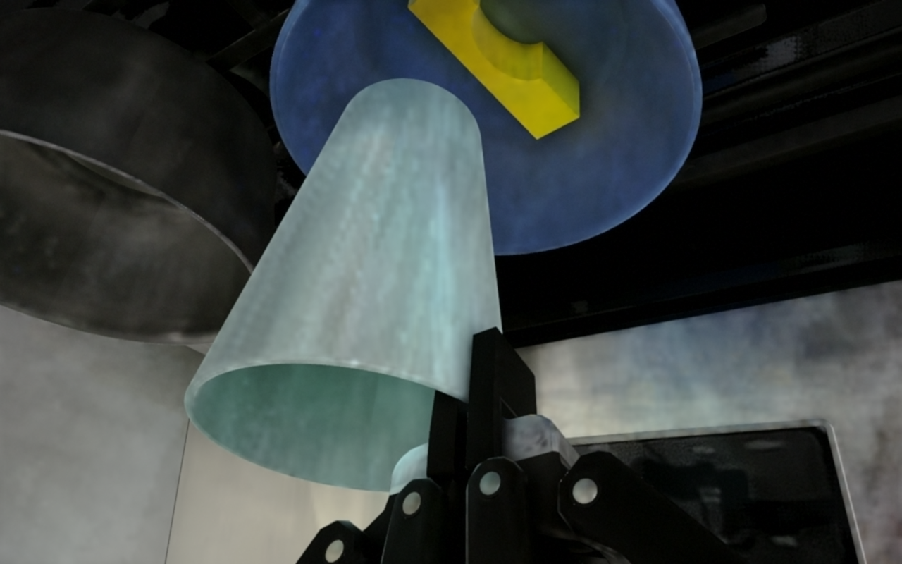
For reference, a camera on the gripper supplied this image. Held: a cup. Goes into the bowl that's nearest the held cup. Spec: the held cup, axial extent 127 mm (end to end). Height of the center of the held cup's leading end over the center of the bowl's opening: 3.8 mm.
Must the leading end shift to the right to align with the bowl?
Yes
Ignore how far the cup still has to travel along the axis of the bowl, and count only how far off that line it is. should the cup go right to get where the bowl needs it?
yes
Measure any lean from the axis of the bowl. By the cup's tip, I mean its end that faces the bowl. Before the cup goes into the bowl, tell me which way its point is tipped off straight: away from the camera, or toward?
Away
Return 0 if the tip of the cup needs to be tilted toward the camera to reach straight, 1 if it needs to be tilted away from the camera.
0
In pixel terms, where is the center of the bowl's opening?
(479, 139)
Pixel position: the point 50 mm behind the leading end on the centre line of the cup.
(393, 228)
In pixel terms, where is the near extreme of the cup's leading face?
(416, 76)
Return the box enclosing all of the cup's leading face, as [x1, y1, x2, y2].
[344, 76, 479, 184]
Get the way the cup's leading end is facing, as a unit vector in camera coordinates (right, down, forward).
[0.09, -0.80, 0.59]
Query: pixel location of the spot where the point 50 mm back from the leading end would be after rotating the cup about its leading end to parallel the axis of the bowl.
(394, 237)
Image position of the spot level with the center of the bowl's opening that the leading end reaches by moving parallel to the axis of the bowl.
(413, 128)
